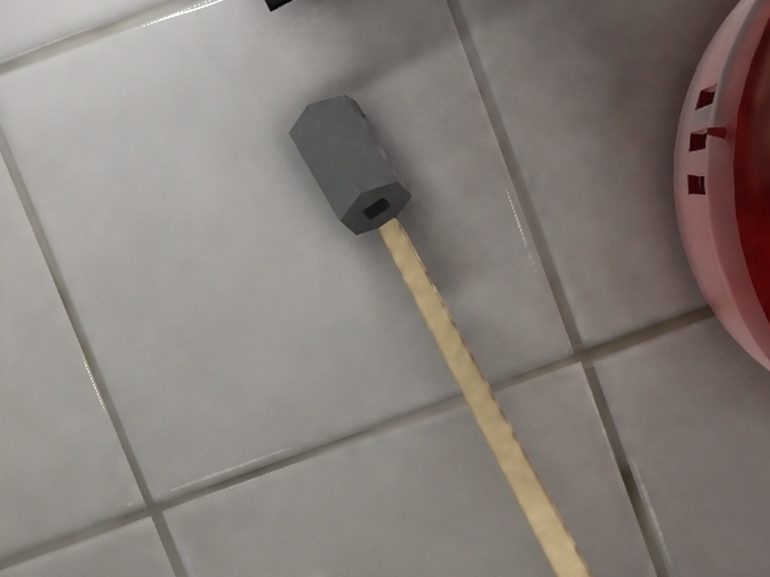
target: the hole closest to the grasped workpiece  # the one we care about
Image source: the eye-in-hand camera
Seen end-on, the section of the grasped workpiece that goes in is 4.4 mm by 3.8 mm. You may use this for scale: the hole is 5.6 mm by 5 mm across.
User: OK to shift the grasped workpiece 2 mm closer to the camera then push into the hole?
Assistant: Not yet. That move goes the wrong way. Swing the grasped workpiece's rear end 2 deg right and 15 deg farther from the camera, pivoting on its leading end. Shift the grasped workpiece 2 mm farther from the camera. Then push it straight in.

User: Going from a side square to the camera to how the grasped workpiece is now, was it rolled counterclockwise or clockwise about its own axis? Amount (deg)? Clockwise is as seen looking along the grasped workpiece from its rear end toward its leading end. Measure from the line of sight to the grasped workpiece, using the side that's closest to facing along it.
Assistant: Can't tell exactly from this view: probably between 3 deg clockwise and 25 deg counterclockwise. I'd look again from closer, or from another side.

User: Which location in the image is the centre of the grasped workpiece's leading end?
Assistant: (390, 228)

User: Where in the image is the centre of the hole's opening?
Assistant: (376, 208)

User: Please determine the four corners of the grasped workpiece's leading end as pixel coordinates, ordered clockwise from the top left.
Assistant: (377, 229), (394, 217), (403, 227), (386, 239)

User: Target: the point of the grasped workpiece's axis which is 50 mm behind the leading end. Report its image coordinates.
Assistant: (485, 406)

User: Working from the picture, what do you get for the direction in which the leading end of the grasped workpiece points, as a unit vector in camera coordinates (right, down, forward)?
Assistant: [-0.40, -0.65, 0.65]

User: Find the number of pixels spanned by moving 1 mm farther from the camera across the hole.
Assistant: 2.5

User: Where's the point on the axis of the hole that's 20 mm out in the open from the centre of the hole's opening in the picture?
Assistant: (420, 281)

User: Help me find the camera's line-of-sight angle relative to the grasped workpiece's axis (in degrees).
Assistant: 45 deg

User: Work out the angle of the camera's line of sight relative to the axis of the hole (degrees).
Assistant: 58 deg

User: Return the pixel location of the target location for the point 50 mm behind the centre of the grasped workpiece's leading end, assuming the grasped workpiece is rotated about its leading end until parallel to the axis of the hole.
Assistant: (511, 428)

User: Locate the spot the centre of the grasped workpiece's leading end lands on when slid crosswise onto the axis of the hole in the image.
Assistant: (391, 233)

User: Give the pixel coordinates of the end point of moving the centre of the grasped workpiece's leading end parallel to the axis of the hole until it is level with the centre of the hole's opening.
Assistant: (375, 203)
